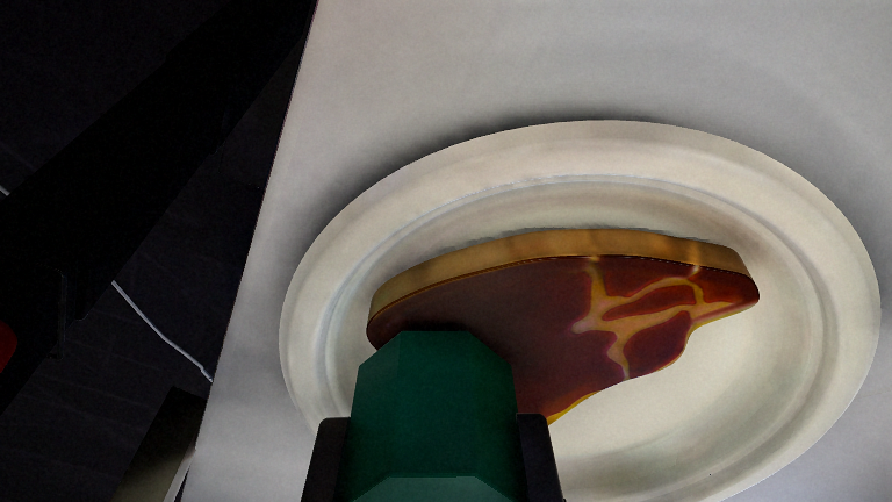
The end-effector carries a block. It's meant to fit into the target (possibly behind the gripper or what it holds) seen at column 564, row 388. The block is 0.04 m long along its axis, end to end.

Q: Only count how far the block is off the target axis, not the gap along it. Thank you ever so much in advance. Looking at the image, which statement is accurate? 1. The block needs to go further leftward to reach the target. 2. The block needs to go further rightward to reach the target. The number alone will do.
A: 2

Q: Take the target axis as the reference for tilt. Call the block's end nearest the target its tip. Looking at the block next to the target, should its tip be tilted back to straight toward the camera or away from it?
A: Its tip should be tilted back toward the camera.

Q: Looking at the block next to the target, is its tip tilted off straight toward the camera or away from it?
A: Its tip is tilted off away from the camera.

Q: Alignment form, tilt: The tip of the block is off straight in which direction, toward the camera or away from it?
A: The tip is off straight by 6° away from the camera.

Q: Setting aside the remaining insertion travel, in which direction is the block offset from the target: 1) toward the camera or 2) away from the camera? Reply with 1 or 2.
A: 1

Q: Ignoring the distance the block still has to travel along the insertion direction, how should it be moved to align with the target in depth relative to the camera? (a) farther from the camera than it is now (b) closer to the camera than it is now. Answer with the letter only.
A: a

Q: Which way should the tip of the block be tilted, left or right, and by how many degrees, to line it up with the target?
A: Right, 4 degrees

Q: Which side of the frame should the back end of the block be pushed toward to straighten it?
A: Left
